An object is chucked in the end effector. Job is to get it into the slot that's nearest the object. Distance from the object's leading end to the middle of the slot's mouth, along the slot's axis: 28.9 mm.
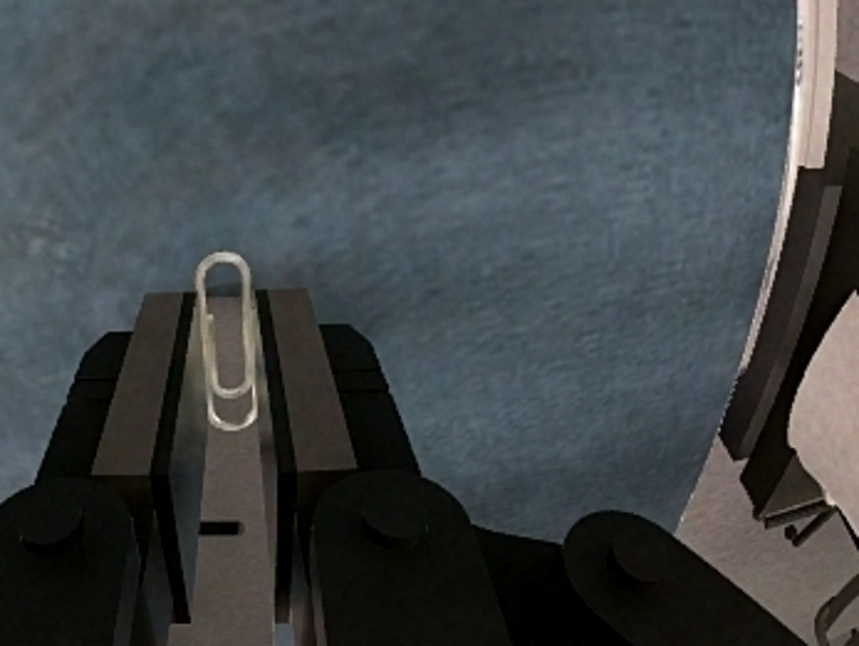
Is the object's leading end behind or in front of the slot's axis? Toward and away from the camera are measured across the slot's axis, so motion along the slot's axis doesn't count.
In front
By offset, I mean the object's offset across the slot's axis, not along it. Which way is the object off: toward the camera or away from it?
Toward the camera, 2.0 mm.
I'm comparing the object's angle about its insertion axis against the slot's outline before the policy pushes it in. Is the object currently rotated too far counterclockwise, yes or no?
Yes.
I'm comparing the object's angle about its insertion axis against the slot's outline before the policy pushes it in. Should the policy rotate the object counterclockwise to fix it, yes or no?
No.
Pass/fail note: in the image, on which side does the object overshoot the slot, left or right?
Right
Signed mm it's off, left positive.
-4.7 mm
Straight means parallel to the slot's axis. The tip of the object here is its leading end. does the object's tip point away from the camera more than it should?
no
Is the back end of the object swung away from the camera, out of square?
Yes
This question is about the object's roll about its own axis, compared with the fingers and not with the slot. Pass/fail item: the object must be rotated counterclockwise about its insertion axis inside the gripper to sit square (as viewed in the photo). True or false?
False
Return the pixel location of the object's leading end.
(234, 428)
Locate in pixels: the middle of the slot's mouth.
(213, 528)
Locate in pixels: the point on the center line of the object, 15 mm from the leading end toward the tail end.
(230, 343)
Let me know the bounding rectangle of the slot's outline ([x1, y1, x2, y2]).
[185, 521, 239, 535]
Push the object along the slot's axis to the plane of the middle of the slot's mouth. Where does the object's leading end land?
(238, 535)
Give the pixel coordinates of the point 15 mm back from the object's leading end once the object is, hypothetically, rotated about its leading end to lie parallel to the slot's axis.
(231, 352)
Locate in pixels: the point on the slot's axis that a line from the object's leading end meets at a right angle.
(203, 421)
